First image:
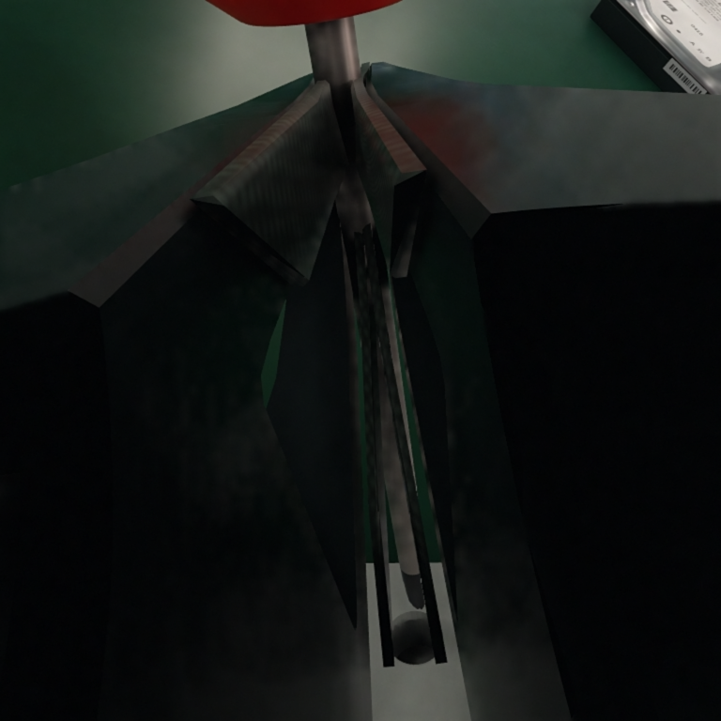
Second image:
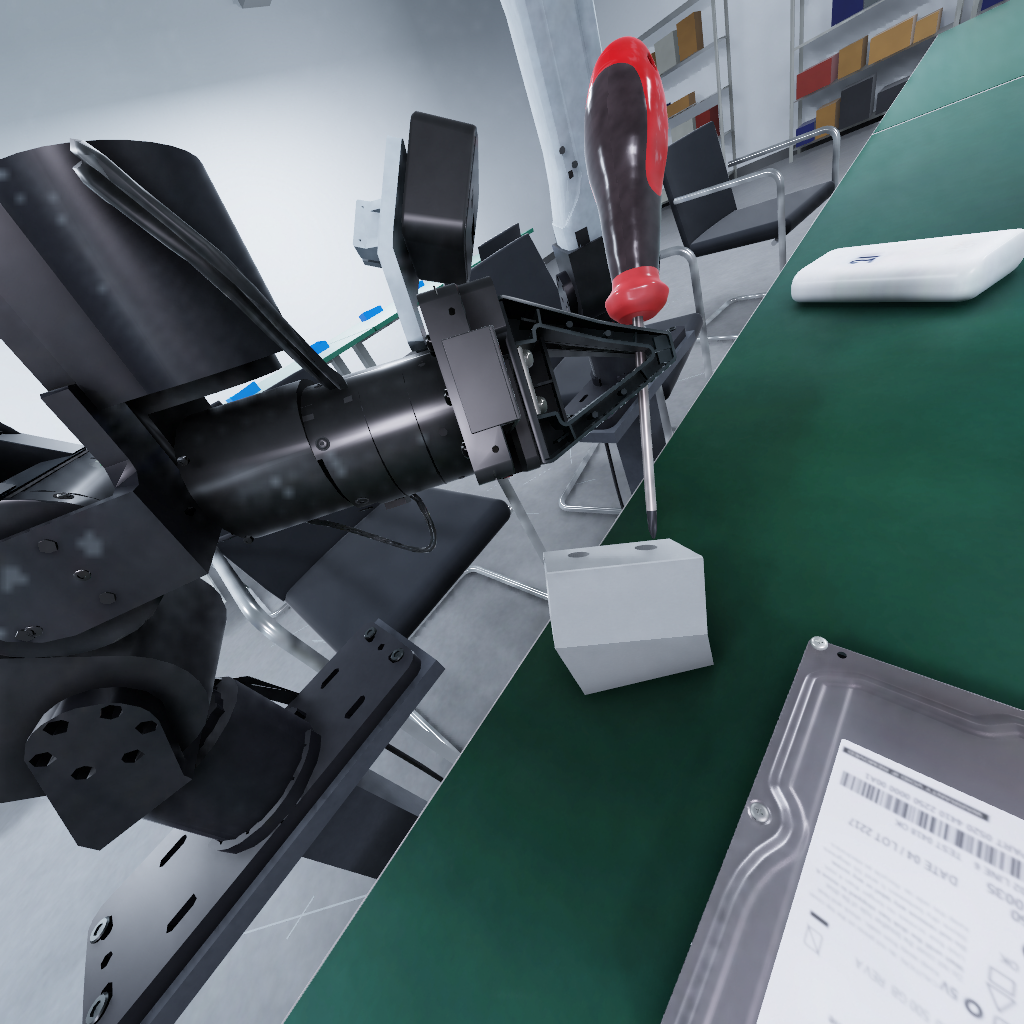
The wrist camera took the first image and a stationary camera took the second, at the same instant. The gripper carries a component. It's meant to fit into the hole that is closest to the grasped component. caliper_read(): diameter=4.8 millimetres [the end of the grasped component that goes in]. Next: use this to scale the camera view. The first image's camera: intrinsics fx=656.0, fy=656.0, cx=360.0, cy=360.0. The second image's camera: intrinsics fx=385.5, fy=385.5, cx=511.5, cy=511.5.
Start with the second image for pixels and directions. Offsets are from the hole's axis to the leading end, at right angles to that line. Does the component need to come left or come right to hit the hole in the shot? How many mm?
Left, 3.8 mm
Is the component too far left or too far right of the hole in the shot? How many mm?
Right, 3.8 mm
